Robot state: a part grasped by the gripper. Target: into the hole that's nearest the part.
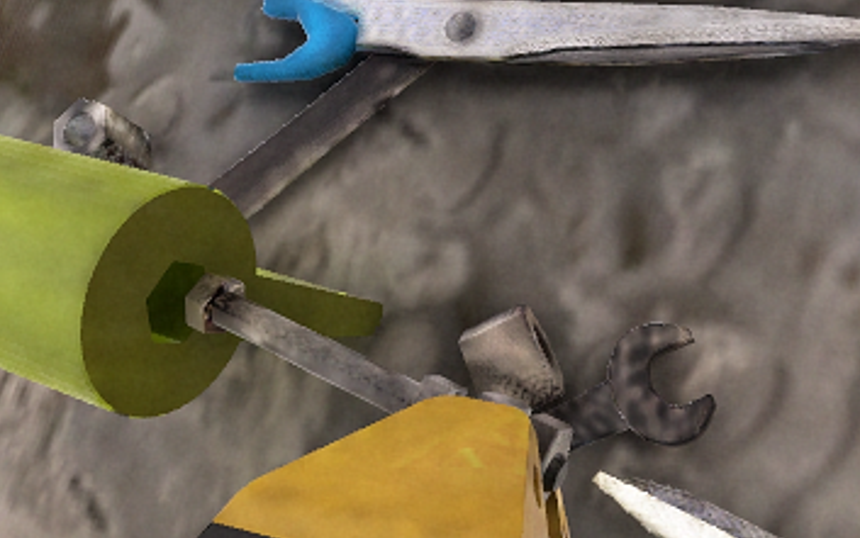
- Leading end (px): (207, 299)
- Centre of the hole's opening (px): (179, 302)
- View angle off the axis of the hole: 49.7°
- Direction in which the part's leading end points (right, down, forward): [-0.86, -0.35, 0.38]
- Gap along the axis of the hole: 3 mm
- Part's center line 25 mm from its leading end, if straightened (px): (328, 336)
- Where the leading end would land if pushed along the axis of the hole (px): (195, 295)
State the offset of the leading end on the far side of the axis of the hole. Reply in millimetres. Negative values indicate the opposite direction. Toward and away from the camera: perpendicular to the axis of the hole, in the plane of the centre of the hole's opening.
3
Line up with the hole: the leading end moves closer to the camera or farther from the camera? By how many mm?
3 mm closer
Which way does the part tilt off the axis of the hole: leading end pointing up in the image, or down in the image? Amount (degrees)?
7.6° up
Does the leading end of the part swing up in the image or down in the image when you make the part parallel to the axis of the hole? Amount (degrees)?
7.6° down
